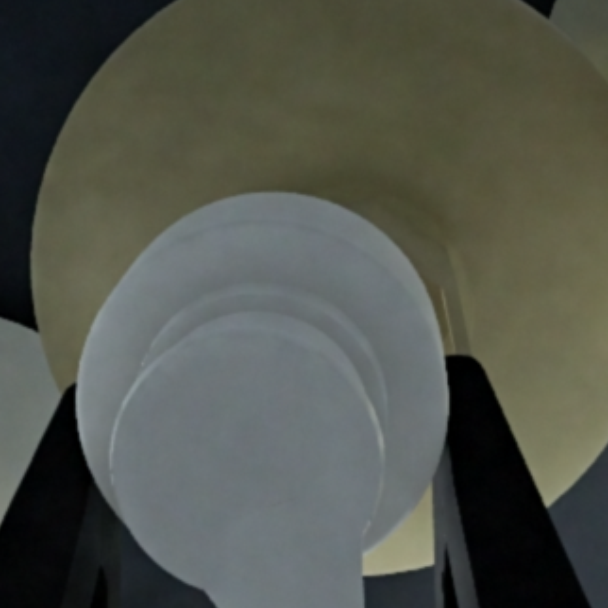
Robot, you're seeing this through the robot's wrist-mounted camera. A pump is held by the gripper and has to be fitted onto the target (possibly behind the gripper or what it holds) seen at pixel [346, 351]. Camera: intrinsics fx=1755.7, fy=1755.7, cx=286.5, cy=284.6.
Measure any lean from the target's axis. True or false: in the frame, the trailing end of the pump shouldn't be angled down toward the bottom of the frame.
False

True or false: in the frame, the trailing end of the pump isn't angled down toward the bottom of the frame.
True

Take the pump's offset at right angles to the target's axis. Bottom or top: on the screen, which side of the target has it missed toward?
top

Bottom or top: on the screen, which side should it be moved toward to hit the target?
bottom

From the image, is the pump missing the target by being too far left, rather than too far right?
Yes

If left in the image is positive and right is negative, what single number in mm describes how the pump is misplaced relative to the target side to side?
+6.5 mm

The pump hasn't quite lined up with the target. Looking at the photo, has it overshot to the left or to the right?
It has overshot to the left.
